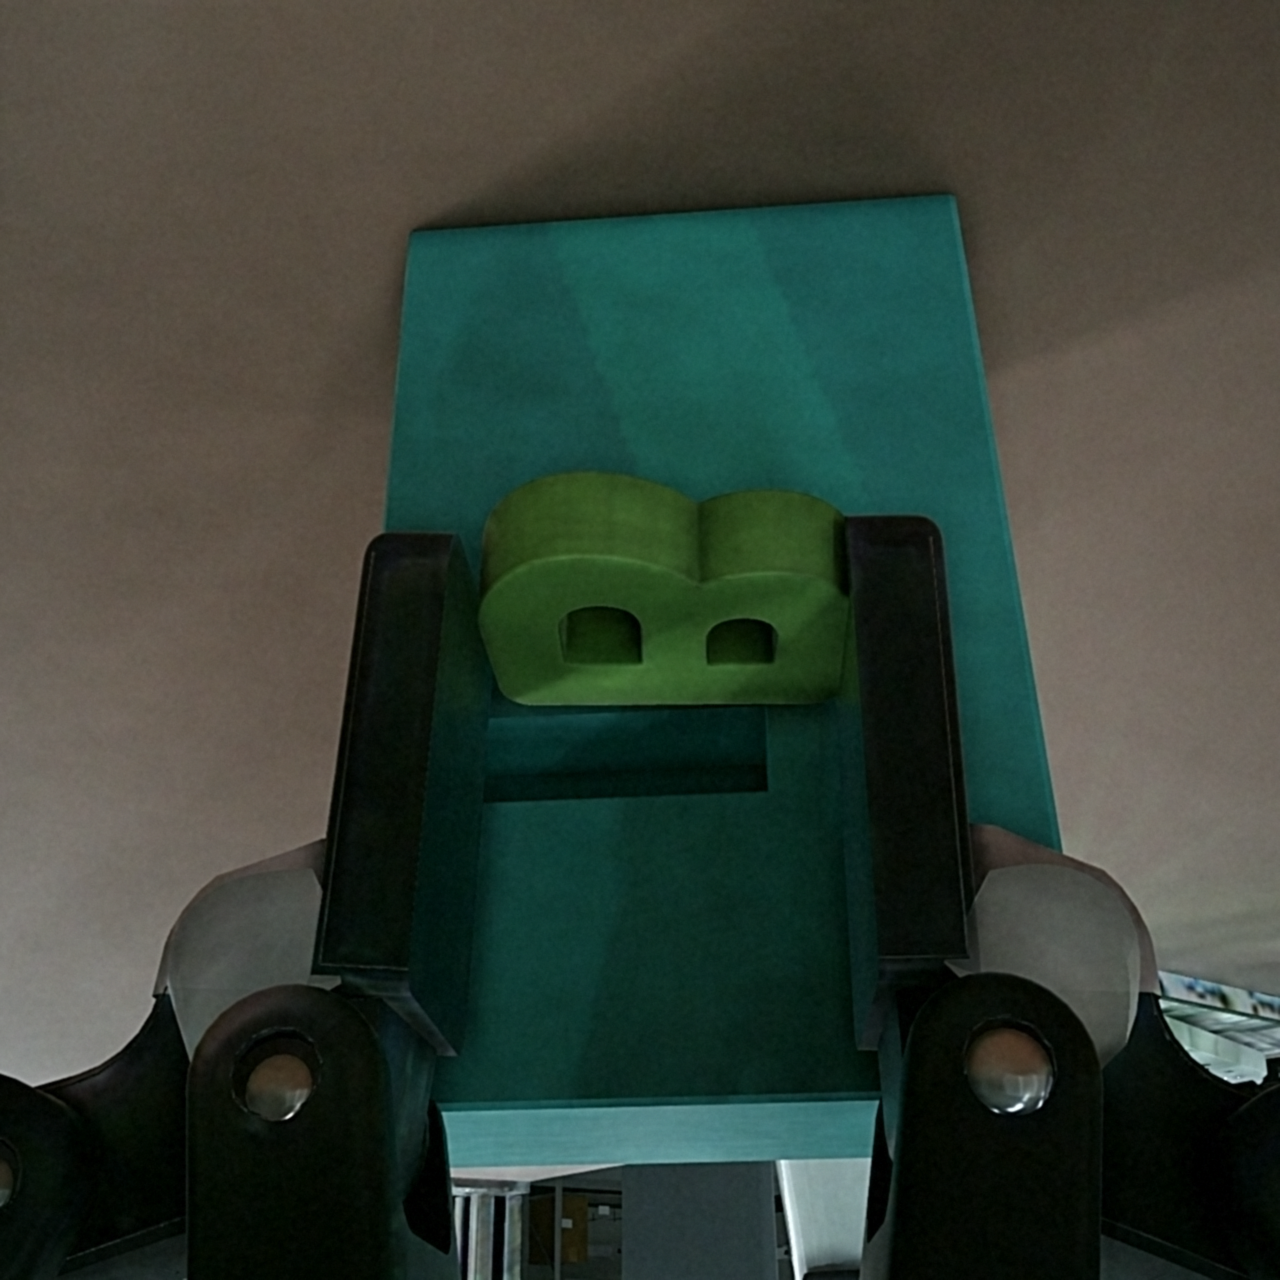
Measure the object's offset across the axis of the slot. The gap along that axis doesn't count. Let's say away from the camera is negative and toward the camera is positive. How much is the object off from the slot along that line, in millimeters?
-3 mm
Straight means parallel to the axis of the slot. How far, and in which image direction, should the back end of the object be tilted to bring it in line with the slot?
4° to the left
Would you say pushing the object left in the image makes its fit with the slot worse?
No
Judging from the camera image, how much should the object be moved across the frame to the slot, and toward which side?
8 mm toward the left
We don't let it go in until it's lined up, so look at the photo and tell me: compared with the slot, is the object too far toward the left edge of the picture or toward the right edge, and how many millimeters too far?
Toward the right edge, 8 mm
